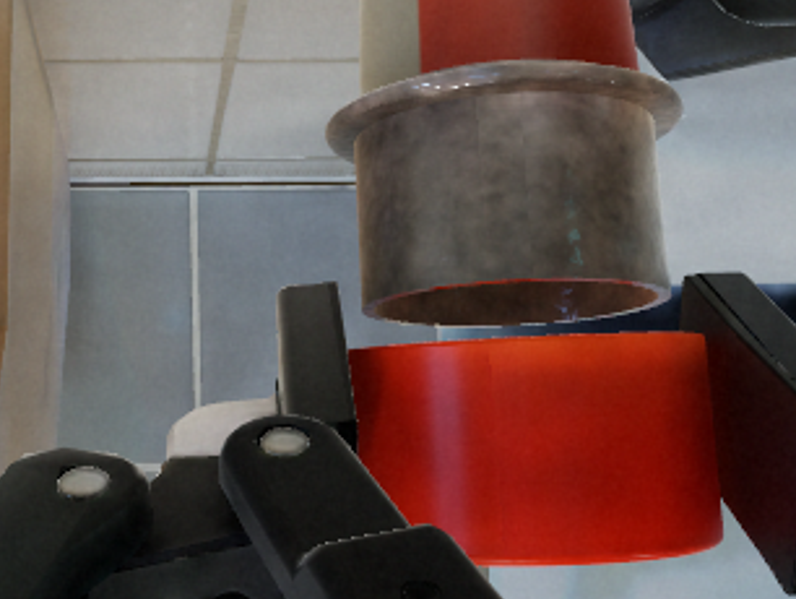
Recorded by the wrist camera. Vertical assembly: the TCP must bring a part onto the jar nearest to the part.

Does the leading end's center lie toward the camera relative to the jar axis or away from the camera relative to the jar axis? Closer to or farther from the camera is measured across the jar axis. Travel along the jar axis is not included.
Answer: Toward

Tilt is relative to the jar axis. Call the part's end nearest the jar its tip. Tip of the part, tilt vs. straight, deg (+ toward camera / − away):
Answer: 5°

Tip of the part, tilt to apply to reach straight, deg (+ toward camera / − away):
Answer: -5°

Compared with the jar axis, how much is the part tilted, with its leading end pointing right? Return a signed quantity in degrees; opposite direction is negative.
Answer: 0

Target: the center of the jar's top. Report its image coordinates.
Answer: (513, 305)

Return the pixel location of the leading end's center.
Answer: (515, 343)

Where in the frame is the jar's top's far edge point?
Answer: (514, 326)

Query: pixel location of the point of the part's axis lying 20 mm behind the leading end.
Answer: (528, 514)

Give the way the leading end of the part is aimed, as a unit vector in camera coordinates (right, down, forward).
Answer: [-0.04, -0.99, 0.15]

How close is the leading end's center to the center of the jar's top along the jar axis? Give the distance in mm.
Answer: 5.5 mm

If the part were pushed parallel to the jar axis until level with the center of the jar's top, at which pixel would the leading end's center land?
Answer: (512, 298)

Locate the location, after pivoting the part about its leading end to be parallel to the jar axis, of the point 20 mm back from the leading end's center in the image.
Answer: (528, 515)
